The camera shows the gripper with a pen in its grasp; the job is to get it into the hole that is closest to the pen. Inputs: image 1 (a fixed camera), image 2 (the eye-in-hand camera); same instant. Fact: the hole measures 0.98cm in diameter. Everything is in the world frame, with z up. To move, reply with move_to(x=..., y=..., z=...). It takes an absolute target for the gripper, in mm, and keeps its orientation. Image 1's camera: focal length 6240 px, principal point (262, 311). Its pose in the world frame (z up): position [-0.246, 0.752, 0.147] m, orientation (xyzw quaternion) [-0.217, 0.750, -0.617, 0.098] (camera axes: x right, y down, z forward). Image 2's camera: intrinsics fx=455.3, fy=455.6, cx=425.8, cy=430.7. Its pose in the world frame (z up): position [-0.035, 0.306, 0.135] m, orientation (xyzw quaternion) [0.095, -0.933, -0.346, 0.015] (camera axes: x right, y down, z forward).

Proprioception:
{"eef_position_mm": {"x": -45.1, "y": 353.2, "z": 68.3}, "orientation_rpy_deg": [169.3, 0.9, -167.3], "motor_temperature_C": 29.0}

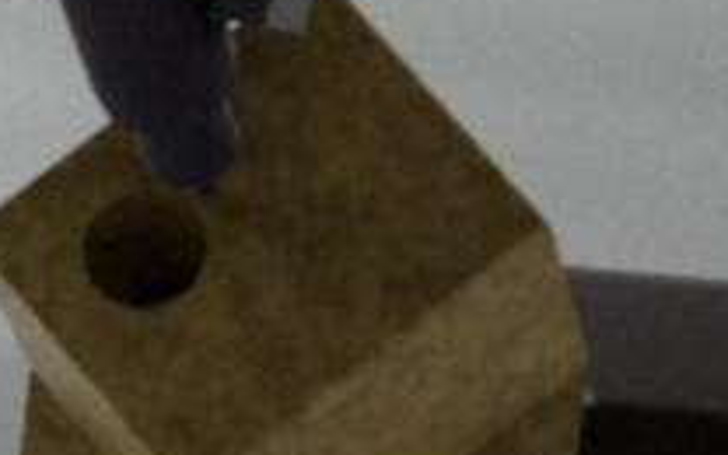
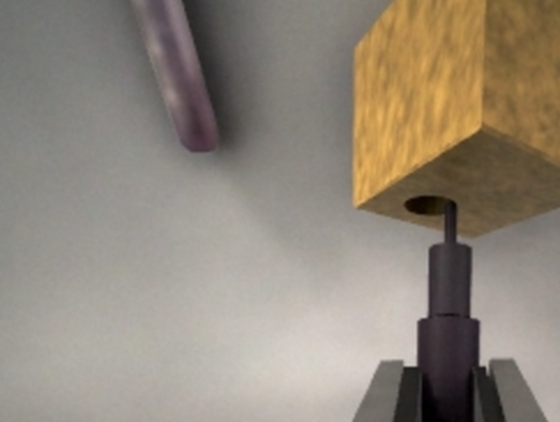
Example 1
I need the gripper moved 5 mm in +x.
move_to(x=-40.1, y=353.2, z=68.3)
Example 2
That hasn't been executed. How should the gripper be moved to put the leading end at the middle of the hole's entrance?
move_to(x=-41.8, y=356.0, z=63.4)
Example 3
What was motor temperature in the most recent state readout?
29.0 C
